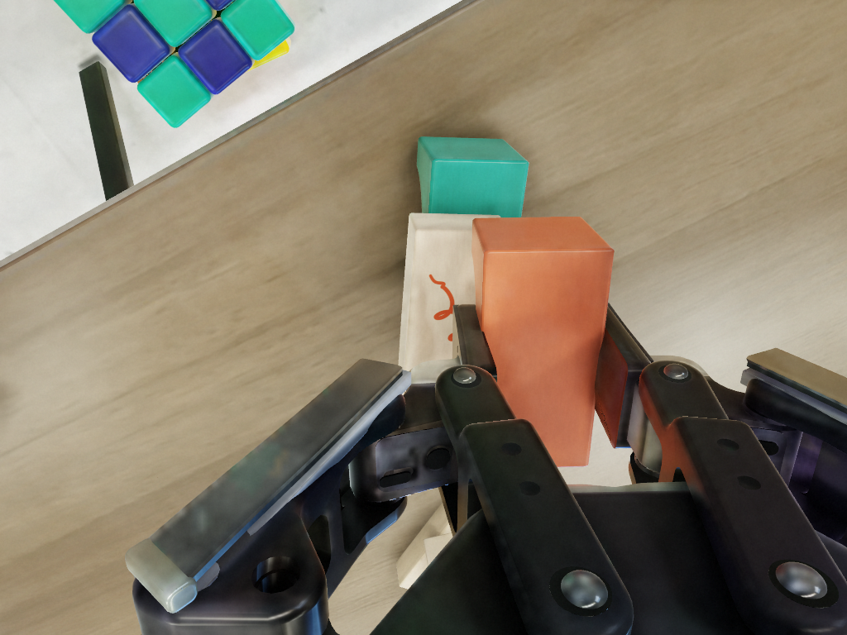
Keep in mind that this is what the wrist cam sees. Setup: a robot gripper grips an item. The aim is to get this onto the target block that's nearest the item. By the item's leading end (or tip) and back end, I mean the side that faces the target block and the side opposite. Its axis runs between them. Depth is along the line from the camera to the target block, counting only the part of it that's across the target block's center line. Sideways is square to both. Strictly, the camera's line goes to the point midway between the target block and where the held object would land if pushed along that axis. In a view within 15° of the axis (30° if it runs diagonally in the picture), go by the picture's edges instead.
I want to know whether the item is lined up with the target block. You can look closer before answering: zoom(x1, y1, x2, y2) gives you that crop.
zoom(270, 90, 690, 510)
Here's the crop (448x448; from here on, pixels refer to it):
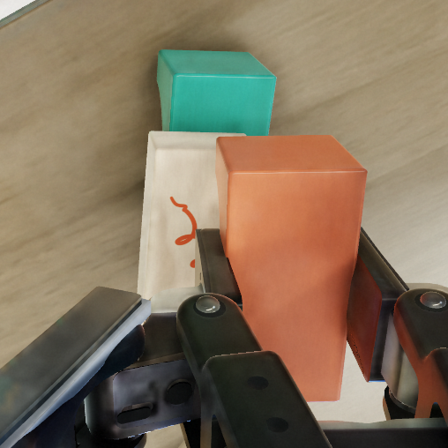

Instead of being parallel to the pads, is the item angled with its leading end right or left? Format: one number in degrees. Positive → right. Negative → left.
0

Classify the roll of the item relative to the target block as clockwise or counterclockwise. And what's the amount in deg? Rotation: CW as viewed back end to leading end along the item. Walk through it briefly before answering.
Across its leading end, its midline runs from (213, 244) to (322, 243)
Matched to the target block, that would run from (213, 240) to (322, 247)
So it's rolled about 4° counterclockwise
Answer: counterclockwise, 4 degrees

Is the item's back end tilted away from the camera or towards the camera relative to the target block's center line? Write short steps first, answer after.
If it were straight, the item would be seen about 34° from end-on
It's seen about 26° from end-on
Its back end leans 34 - 26 = 8° towards the camera, so its leading end points away from the camera
Answer: towards

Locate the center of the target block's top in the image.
(196, 248)

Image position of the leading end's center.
(268, 244)

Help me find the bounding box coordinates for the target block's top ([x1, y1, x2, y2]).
[140, 148, 261, 335]

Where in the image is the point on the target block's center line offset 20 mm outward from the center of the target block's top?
(211, 286)

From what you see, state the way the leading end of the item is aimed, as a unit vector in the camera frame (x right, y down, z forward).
[-0.02, -0.40, 0.92]

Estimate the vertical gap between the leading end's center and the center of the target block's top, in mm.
12.9 mm

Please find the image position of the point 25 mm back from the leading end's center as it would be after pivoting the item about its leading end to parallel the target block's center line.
(298, 295)

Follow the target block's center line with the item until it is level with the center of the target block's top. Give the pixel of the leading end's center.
(255, 222)
